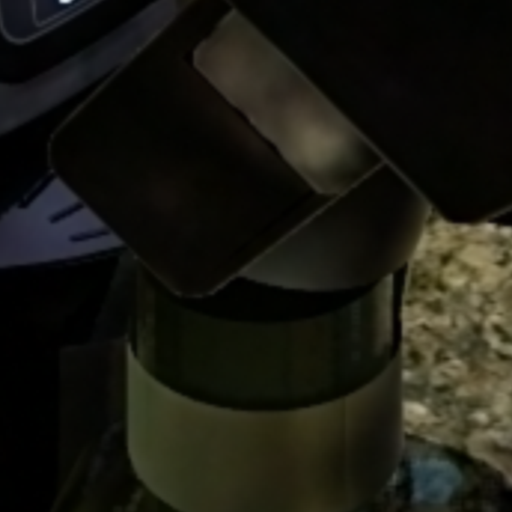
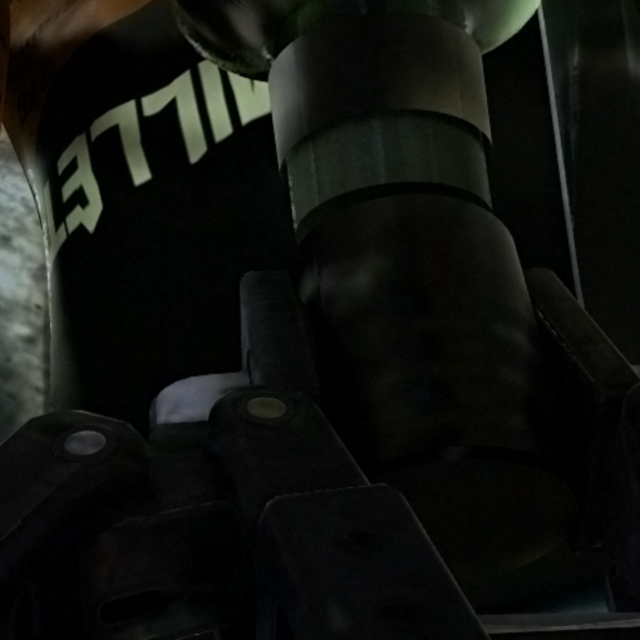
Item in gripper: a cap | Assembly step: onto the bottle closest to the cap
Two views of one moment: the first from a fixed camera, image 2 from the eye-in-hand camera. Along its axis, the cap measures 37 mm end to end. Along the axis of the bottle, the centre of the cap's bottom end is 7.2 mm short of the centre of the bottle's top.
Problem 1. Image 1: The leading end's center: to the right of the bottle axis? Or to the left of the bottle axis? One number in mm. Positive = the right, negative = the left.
1.8

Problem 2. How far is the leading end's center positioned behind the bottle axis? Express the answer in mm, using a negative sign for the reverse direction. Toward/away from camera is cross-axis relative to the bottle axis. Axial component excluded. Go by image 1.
-0.5

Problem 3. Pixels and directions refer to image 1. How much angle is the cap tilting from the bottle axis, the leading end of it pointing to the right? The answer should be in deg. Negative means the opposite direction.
-13

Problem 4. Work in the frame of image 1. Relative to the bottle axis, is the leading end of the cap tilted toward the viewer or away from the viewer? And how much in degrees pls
5 degrees away

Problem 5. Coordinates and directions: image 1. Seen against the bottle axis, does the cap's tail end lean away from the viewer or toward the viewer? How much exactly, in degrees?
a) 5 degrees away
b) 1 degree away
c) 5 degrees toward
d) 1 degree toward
c

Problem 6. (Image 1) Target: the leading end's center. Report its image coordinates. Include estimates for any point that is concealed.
(279, 192)

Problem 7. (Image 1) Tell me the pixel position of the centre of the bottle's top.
(263, 246)

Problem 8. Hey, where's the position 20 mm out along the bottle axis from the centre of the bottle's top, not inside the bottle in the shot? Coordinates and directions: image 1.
(262, 82)

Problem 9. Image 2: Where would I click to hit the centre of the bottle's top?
(393, 230)

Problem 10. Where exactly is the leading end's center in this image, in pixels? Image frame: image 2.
(400, 271)

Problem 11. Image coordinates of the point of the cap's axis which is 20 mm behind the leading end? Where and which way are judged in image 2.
(424, 396)

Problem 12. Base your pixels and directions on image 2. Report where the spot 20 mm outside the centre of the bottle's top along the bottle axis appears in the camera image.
(410, 365)

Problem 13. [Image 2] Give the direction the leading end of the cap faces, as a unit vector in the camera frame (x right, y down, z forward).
[-0.01, -0.71, 0.71]

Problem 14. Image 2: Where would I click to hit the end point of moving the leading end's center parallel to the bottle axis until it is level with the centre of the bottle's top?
(394, 224)

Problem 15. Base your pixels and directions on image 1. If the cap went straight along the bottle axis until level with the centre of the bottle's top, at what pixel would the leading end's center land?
(280, 249)

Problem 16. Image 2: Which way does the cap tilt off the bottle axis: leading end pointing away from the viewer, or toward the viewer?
Away

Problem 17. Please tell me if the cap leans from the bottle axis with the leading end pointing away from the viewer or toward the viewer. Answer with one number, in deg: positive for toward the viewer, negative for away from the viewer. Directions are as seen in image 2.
-14
